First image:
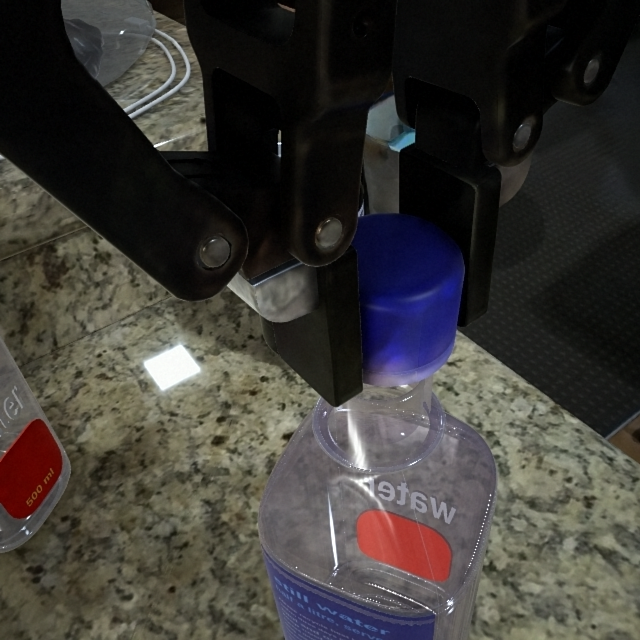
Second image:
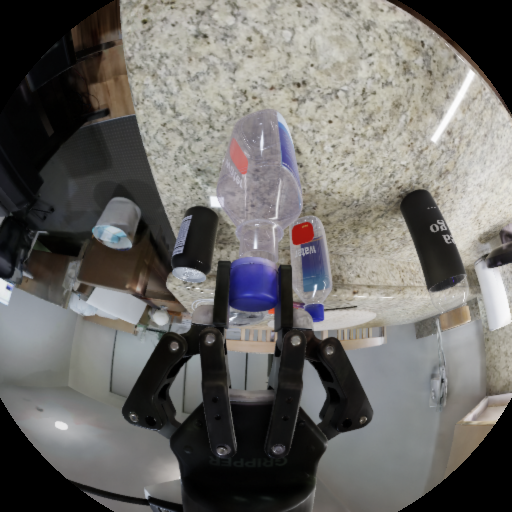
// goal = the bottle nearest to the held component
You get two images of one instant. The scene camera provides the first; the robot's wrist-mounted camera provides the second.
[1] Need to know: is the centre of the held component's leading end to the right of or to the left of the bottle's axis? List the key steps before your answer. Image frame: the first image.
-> Leading end at (384, 332), bottle at (377, 363)
Gap along the axis ≈ 7.3 mm
Pushed straight on, it lands at (384, 355)
Its miss has a component of 7.3 px to the right
Scale that way ≈ 4.38 px/mm
Offset = 7.3 / 4.38 = 1.7 mm
So: Right
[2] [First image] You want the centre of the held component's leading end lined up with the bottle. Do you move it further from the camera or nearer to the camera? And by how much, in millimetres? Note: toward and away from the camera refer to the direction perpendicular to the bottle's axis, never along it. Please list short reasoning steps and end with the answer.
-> The first image: leading end at (384, 332), bottle at (377, 363)
The second image: leading end at (253, 269), bottle at (258, 259)
Let g be the gap along the axis, d the offset away from the first image's camera, and s the offset to the right in the first image
s ≈ 1.7 mm
In the first image it looks 6.8 mm out along the axis: 0.69 g + 0.72 d - 0.01 s = 6.8
In the second image it looks -3.0 mm across the axis (right is positive): -0.7 d - 0.71 s = -3.0
Solving: g = 7.2 mm, d = 2.6 mm
So: Nearer, 2.6 mm
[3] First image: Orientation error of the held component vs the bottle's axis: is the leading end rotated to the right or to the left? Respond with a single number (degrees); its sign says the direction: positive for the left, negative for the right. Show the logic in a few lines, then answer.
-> Leading end at (384, 332)
20 mm back along its center line: (388, 265)
If it were straight, that would be at (384, 261)
The difference has a component of 3.6 px to the right
At about 5.0 px/mm, that's 3.6 / 5.0 = 0.7 mm
Its back end leans asin(0.7 / 20) = 2° that way, so its leading end points to the left
So: +2
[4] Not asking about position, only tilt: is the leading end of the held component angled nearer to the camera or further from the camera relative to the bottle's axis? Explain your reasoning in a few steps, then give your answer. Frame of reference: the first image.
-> If it were straight, the held component would be seen about 47° from end-on
It's seen about 43° from end-on
Its back end leans 47 - 43 = 4° nearer to the camera, so its leading end points further from the camera
So: Further
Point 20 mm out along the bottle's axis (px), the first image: (376, 296)
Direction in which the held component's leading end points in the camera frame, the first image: [0.04, 0.69, 0.72]
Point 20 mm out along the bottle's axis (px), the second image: (257, 289)
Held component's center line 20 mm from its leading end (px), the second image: (252, 300)
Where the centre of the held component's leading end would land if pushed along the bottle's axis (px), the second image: (253, 259)
